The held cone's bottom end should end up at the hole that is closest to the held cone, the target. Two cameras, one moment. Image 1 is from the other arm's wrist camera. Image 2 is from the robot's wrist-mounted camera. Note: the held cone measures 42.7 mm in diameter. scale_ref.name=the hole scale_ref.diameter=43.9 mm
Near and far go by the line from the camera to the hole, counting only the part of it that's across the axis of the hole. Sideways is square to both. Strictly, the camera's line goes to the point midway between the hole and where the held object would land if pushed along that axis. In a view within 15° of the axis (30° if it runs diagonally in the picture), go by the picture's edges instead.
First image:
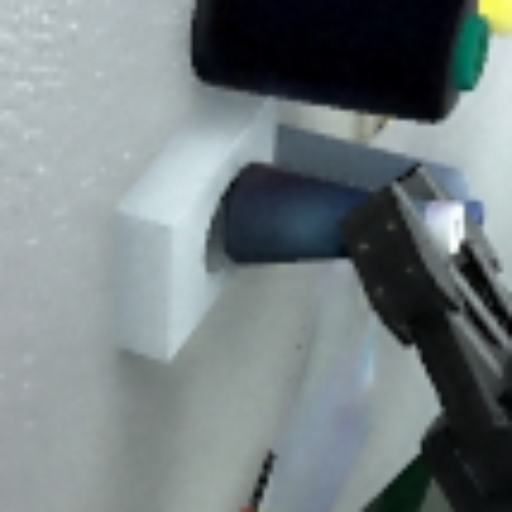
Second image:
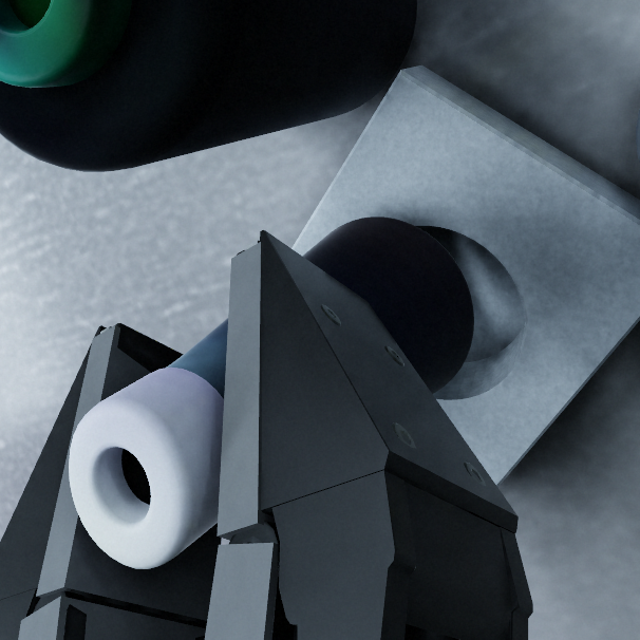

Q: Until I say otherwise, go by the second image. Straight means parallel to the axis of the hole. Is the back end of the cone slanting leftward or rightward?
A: It slants leftward.
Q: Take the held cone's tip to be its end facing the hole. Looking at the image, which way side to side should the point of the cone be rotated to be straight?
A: Left
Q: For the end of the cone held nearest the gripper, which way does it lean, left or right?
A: left
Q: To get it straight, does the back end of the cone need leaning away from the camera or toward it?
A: Away from the camera
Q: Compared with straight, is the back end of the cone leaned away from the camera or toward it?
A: Toward the camera
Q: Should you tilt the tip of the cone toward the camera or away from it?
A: toward
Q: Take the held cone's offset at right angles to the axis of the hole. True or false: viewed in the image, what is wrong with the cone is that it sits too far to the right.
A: False
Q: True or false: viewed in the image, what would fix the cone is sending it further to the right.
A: True
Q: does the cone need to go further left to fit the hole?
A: no
